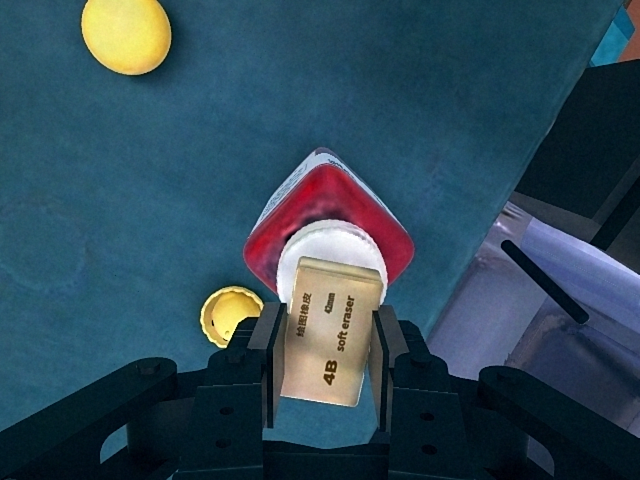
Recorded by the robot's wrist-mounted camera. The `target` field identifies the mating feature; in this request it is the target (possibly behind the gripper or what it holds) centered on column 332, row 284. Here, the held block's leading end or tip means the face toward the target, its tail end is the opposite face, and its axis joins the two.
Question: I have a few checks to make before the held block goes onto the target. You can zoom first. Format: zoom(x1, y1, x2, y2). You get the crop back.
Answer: zoom(170, 170, 430, 430)
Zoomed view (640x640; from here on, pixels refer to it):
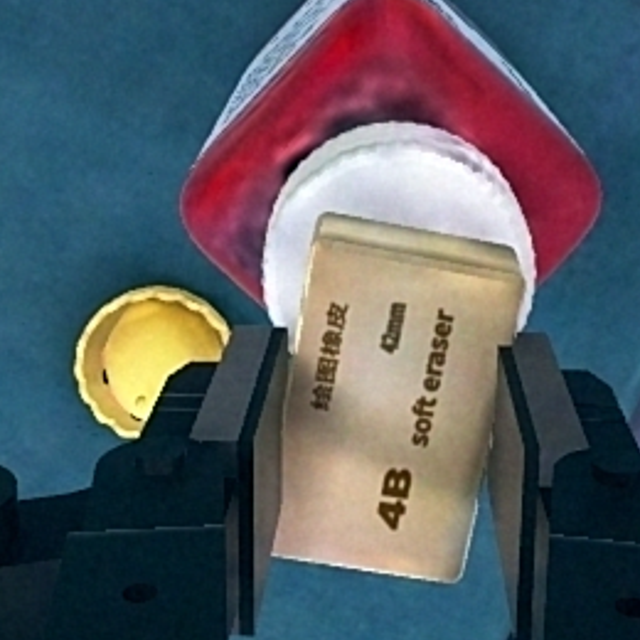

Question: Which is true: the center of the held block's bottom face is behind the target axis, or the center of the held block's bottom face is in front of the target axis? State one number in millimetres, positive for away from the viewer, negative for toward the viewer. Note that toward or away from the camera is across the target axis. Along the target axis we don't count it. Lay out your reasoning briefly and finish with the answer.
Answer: Leading end at (389, 379), target at (399, 281)
Gap along the axis ≈ 12.8 mm
Pushed straight on, it lands at (387, 344)
Its miss has a component of 61.8 px away from the viewer
Scale that way ≈ 6.55 px/mm
Offset = 61.8 / 6.55 = 9.4 mm
So: 9.4

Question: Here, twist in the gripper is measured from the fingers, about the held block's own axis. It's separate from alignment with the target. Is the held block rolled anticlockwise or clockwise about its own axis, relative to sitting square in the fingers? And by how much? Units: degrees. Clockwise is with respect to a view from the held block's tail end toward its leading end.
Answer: Clockwise, 9°

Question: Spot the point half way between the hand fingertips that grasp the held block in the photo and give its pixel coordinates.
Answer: (387, 420)

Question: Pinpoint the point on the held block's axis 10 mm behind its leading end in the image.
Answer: (389, 412)

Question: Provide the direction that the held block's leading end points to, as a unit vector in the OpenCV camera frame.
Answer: [0.02, -0.24, 0.97]

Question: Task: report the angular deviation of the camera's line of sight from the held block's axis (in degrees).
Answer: 24°

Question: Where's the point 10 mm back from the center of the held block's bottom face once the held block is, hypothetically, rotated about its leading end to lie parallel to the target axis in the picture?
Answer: (391, 411)
